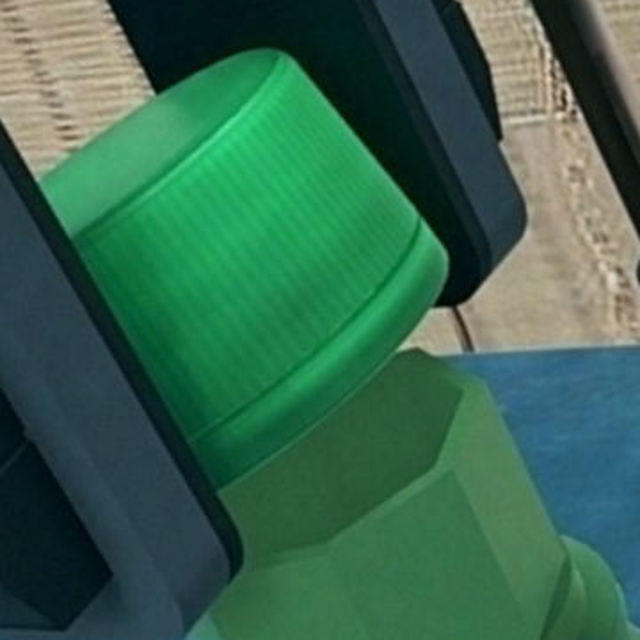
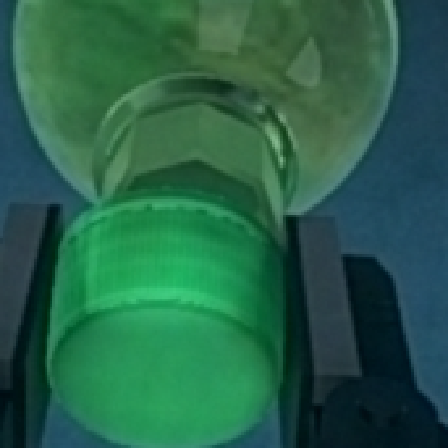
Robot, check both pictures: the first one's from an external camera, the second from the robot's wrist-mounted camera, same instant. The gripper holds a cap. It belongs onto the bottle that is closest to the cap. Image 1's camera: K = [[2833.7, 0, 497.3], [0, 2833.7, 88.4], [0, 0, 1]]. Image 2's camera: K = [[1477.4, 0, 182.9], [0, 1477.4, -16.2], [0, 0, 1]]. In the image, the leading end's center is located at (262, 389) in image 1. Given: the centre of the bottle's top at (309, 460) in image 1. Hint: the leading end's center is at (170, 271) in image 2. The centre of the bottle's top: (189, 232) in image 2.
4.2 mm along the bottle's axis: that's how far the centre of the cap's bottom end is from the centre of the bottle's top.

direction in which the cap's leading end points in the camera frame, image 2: [0.04, -0.57, 0.82]
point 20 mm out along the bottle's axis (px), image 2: (182, 316)
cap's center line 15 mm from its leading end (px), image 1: (129, 211)
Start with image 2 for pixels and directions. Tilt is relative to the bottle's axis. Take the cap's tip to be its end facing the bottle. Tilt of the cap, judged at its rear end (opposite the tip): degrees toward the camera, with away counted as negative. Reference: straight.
-14°
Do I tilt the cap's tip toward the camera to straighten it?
No.
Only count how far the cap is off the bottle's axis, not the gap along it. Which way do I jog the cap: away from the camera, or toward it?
toward
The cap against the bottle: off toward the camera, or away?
away
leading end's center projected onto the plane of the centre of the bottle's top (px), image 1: (288, 439)
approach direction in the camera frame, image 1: [0.38, 0.85, 0.37]
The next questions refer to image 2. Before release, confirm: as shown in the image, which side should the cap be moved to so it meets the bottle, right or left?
Right
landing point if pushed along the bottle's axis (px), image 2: (172, 254)
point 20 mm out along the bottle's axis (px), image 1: (182, 208)
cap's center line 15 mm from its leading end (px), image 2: (165, 359)
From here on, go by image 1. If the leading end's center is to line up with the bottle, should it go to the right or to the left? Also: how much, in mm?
right, 0.7 mm
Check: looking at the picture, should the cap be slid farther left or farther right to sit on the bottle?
Farther right
